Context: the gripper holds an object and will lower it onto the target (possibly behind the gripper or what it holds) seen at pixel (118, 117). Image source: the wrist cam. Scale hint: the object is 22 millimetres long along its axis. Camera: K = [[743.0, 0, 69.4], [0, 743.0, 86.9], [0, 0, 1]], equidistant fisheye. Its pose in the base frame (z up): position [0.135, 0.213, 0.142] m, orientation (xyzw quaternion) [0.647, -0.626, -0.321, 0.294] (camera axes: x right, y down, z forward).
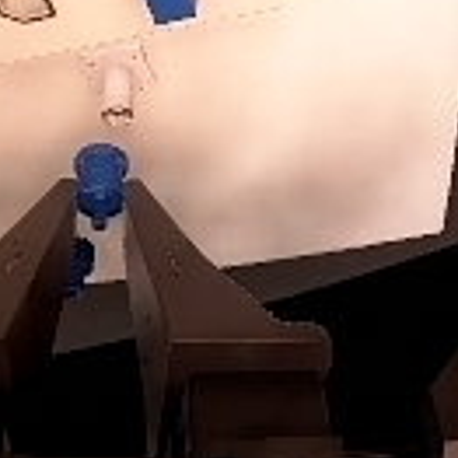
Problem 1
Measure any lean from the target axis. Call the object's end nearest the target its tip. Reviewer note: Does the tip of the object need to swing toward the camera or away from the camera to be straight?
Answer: The tip needs to swing 8° toward the camera.
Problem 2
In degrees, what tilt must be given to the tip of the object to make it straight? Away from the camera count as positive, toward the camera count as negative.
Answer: -8°
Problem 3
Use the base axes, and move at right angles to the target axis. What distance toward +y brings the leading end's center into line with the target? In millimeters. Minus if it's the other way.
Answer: -4
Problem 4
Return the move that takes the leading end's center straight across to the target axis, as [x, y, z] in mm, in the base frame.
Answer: [4.0, -4.0, 0.0]
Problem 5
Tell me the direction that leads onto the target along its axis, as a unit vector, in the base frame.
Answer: [0.00, 0.00, -1.00]
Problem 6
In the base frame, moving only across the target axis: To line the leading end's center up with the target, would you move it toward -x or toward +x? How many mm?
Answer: 4 mm +x
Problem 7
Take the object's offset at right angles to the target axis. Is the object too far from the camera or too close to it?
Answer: Too far from the camera, by 4 mm.
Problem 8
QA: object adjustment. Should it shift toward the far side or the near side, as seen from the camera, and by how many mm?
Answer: Near side, 4 mm
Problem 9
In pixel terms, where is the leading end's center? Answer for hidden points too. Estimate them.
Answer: (101,160)
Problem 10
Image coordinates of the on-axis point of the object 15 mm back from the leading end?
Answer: (99,205)
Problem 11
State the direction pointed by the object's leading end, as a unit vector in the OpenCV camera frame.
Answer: [0.06, -0.69, 0.72]
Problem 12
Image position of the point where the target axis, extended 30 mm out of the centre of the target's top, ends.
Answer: (116,216)
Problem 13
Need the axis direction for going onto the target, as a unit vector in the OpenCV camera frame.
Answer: [0.05, -0.78, 0.62]
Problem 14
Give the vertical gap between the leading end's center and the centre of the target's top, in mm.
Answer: 11
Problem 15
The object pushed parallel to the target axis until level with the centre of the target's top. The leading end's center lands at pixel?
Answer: (102,125)
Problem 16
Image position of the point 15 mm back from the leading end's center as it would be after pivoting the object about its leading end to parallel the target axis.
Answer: (100,210)
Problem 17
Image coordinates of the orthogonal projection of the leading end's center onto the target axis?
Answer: (117,152)
